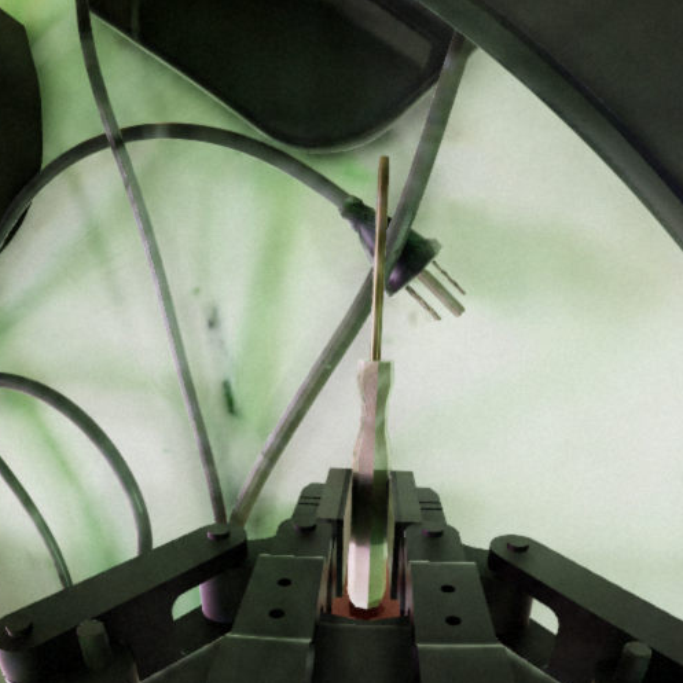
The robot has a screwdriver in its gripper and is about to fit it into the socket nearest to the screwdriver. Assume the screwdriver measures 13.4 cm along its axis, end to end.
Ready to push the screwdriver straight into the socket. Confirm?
Yes. It's lined up and straight, so guide it straight in.
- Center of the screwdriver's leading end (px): [366, 600]
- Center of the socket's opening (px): [364, 608]
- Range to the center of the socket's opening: 17.7 cm
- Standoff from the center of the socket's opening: 3 mm
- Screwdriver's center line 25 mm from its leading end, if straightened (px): [367, 528]
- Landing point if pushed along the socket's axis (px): [365, 608]
